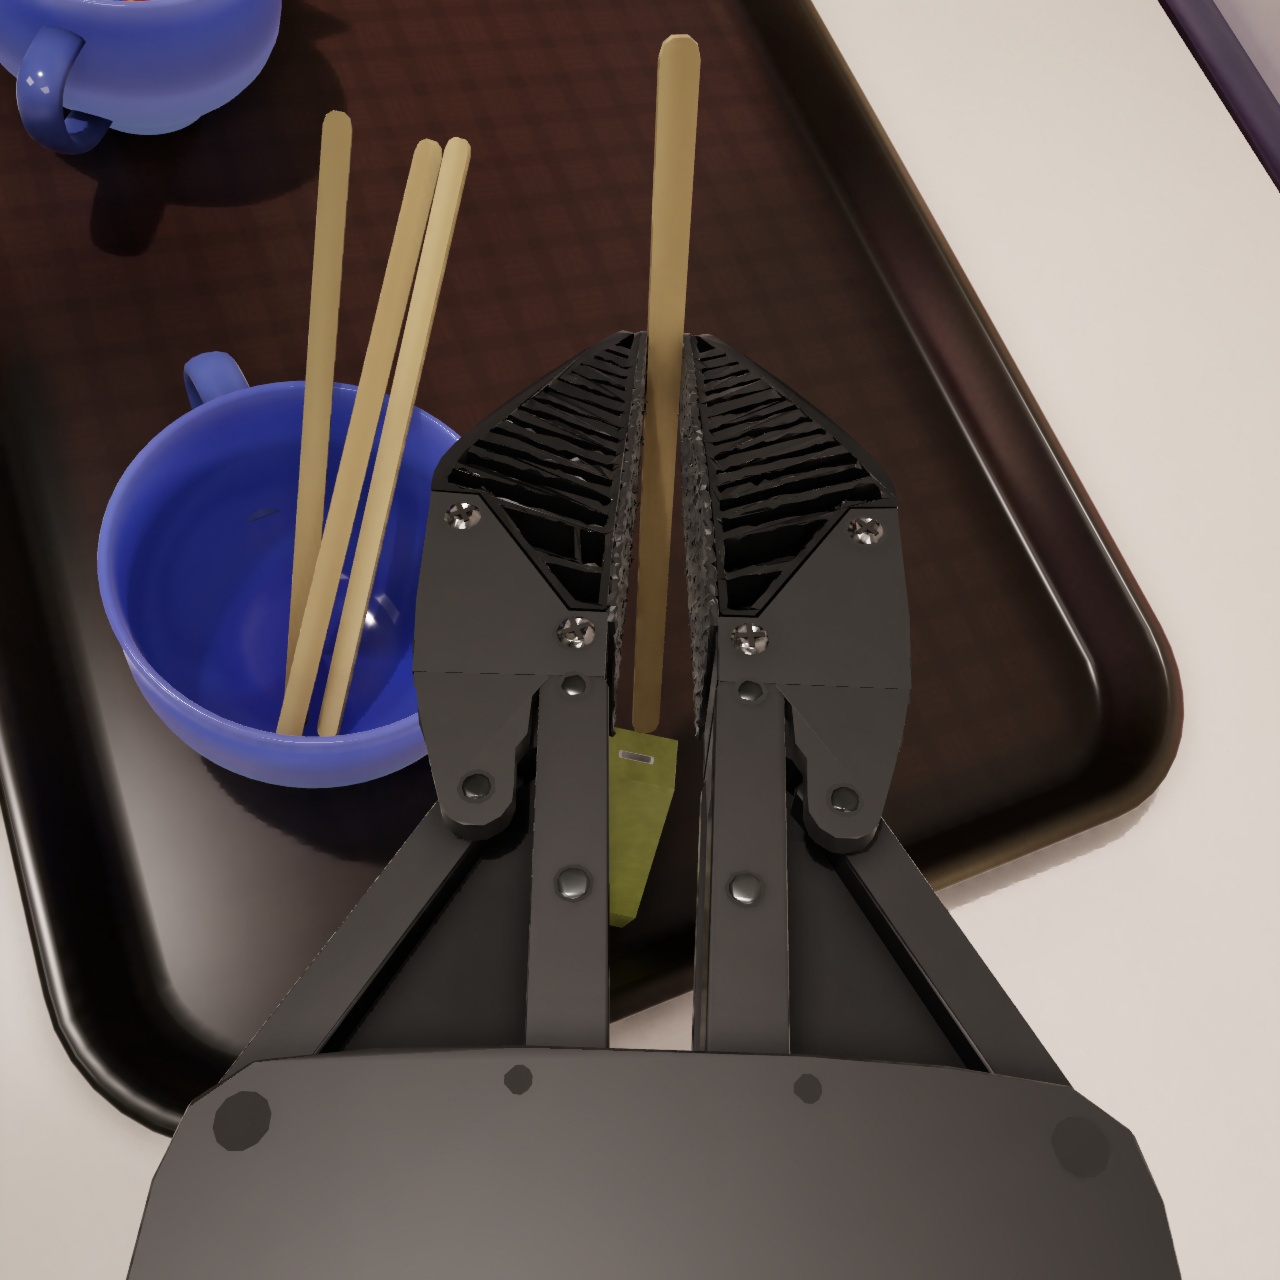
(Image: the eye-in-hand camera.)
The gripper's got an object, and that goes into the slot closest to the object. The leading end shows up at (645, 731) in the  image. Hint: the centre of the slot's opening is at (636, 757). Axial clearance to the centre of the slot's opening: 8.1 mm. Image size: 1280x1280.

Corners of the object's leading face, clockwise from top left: (633, 729), (655, 727), (656, 732), (634, 734)
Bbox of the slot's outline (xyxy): [621, 750, 651, 763]
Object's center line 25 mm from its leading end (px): (649, 648)
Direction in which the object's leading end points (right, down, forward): [-0.03, 0.73, 0.68]
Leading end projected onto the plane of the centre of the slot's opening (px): (637, 758)

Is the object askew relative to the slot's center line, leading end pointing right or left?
Right

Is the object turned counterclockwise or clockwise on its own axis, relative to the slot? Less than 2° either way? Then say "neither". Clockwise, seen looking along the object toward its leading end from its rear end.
Counterclockwise

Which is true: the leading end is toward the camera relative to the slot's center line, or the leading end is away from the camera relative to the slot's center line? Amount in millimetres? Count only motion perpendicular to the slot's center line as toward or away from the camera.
Toward, 0.3 mm

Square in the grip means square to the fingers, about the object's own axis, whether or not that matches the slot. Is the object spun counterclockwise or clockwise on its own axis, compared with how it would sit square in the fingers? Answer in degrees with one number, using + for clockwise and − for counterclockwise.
-10

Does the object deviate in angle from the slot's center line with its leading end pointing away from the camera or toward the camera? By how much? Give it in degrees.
Away, 10°

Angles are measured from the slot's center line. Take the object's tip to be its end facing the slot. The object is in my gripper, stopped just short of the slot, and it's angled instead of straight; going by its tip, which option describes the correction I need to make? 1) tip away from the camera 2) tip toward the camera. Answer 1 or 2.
2
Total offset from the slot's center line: 0.5 mm
